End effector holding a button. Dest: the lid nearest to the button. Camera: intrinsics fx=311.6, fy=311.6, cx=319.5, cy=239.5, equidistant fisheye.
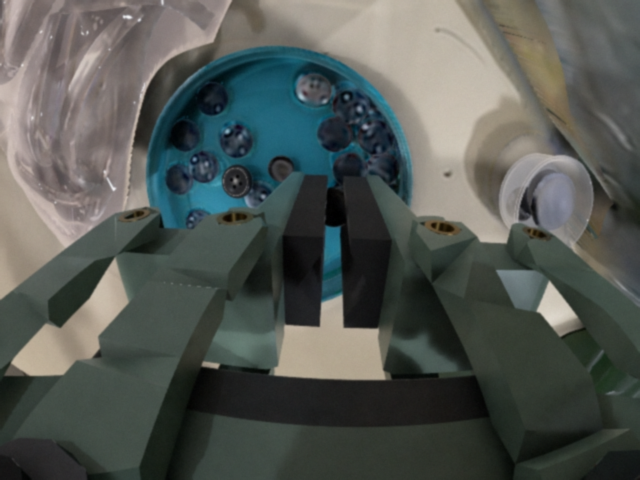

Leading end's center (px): [334, 206]
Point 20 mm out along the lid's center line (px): [257, 209]
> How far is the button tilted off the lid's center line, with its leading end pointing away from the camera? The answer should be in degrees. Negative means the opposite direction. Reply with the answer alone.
10
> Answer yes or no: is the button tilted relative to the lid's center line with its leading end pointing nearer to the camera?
No
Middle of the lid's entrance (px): [269, 191]
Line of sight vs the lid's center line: 19°
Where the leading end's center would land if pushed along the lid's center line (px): [333, 203]
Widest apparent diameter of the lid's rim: 262 px
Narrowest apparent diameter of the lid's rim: 250 px
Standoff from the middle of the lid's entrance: 3.9 mm
